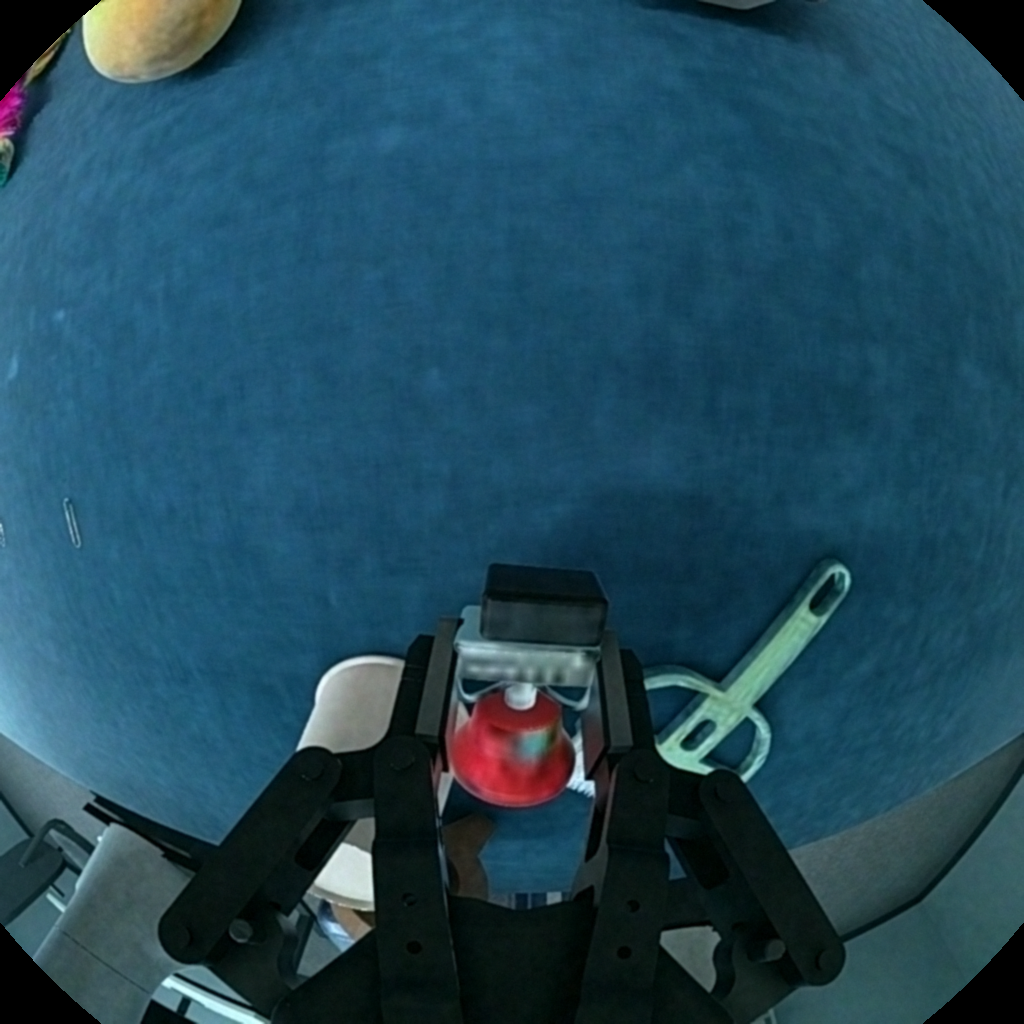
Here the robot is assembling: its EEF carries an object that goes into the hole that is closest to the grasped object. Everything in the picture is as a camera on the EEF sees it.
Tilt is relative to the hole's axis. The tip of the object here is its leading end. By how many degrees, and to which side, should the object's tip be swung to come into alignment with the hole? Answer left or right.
16 degrees, left
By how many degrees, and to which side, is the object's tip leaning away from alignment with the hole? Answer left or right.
16 degrees, right
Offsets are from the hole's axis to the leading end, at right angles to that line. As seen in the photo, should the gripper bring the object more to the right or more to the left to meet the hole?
It should bring it more to the left.
